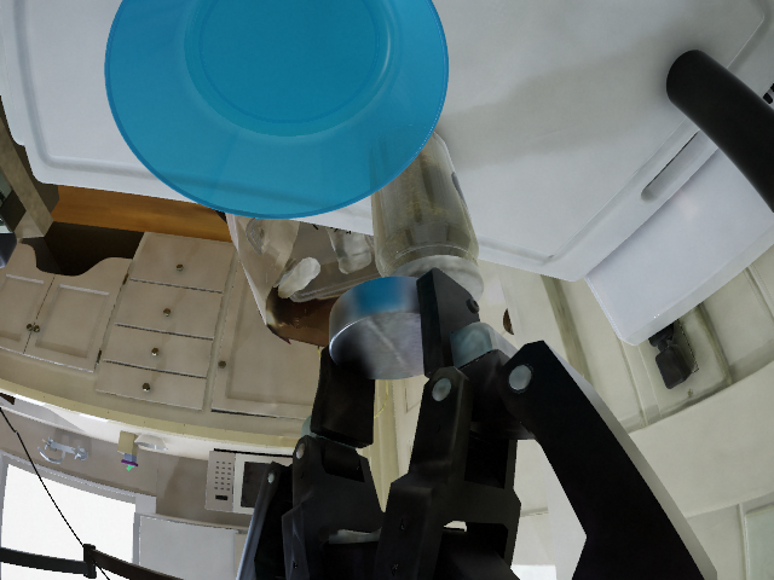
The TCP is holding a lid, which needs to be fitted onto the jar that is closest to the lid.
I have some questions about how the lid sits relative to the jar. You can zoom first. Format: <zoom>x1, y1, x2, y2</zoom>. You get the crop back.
<zoom>250, 190, 620, 560</zoom>
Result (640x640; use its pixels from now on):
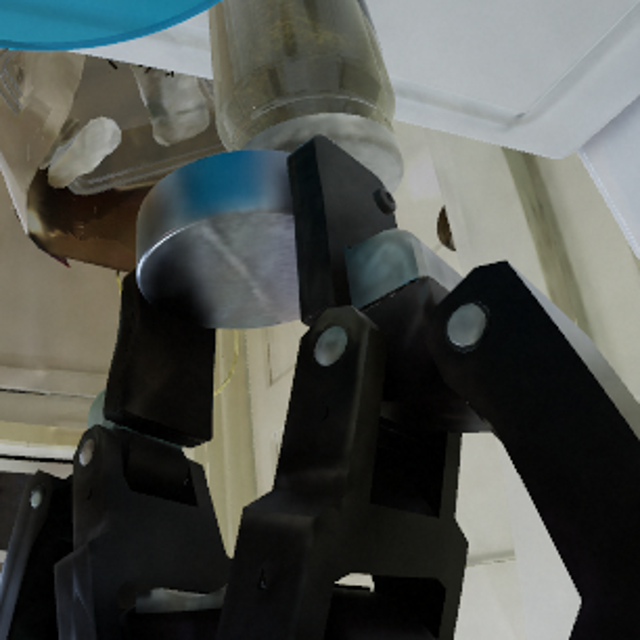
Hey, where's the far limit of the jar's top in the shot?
(320, 230)
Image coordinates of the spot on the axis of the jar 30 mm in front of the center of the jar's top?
(340, 317)
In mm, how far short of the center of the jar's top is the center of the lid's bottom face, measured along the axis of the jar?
7.9 mm
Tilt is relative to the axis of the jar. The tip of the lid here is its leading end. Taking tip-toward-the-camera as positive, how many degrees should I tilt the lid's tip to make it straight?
7 degrees
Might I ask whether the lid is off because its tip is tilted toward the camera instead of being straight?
No
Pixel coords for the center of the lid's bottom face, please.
(245, 221)
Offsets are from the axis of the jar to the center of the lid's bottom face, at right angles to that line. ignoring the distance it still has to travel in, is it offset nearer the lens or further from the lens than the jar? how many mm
nearer the lens, 4.1 mm
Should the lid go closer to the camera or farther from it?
Farther
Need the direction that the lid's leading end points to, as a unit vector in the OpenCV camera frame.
[-0.08, -0.76, 0.65]
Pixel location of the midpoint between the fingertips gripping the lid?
(247, 223)
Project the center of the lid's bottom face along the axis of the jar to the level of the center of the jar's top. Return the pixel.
(242, 188)
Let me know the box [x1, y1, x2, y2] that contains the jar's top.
[231, 134, 405, 231]
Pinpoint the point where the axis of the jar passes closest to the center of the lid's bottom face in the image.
(324, 220)
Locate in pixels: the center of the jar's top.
(319, 188)
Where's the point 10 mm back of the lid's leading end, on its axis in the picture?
(250, 262)
